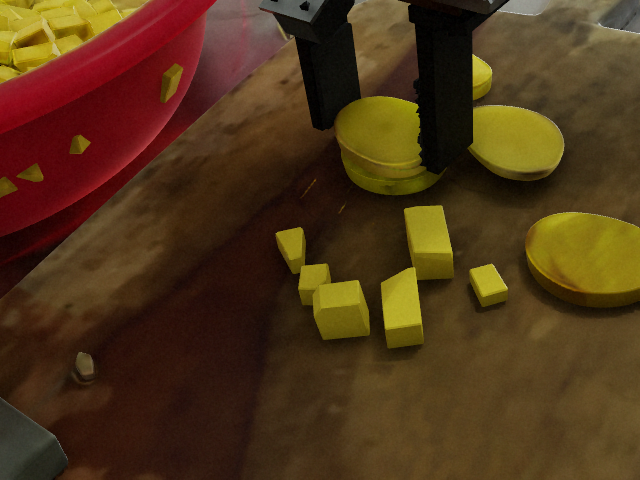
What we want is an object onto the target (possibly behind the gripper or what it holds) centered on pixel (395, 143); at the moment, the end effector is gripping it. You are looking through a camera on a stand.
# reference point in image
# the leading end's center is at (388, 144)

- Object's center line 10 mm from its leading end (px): (385, 128)
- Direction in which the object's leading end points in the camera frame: [0.19, 0.68, 0.71]
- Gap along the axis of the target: 3.1 mm
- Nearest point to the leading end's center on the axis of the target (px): (394, 138)
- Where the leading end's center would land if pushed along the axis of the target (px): (388, 149)
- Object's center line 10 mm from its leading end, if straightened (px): (386, 127)
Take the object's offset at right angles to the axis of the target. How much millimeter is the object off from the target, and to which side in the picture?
3.4 mm to the left
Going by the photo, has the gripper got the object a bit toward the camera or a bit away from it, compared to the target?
A bit toward the camera, 3.9 mm.
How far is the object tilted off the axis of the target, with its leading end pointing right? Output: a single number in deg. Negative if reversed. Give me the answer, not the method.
2.5
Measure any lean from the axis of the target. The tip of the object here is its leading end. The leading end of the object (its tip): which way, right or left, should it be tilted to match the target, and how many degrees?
Left, 2.5°
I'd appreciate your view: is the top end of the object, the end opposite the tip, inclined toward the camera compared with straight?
Yes
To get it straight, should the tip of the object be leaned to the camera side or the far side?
Lean it 3.5° to the camera side.
